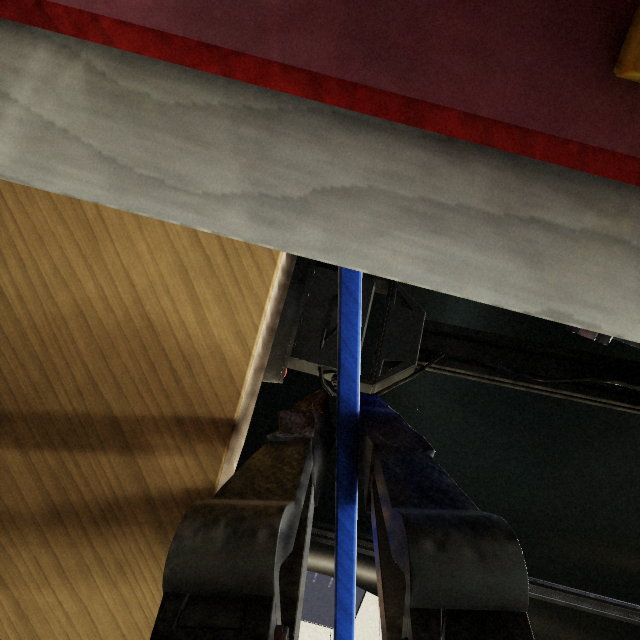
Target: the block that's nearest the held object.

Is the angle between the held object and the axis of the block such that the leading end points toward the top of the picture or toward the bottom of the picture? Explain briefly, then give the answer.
Leading end at (340, 358)
10 mm back along its center line: (366, 358)
If it were straight, that would be at (364, 365)
The difference has a component of 6.5 px toward the top of the picture
At about 2.55 px/mm, that's 6.5 / 2.55 = 2.5 mm
Its rear end leans asin(2.5 / 10) = 14° that way, so its leading end points toward the bottom of the picture
Final answer: down

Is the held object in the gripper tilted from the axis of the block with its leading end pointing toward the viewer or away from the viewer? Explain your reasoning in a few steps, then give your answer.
If it were straight, the held object would be seen about 95° from end-on
It's seen about 89° from end-on
Its rear end leans 95 - 89 = 6° toward the viewer, so its leading end points away from the viewer
Final answer: away

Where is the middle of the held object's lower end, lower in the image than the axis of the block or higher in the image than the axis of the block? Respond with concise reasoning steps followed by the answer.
Leading end at (340, 358), block at (256, 382)
Gap along the axis ≈ 28.8 mm
Pushed straight on, it lands at (269, 338)
Its miss has a component of 46.1 px toward the top of the picture
Scale that way ≈ 2.58 px/mm
Offset = 46.1 / 2.58 = 17.9 mm
Final answer: higher

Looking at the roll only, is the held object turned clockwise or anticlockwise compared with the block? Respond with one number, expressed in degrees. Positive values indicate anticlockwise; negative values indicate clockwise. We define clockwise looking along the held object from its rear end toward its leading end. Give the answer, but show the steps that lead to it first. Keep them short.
Across its leading end, its midline runs from (338, 510) to (343, 190)
Matched to the block, that would run from (338, 508) to (343, 190)
So it's rolled about 2° clockwise
Final answer: -2
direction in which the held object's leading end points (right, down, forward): [-1.00, -0.02, 0.04]
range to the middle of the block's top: 24.4 cm
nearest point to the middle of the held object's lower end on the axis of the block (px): (328, 402)
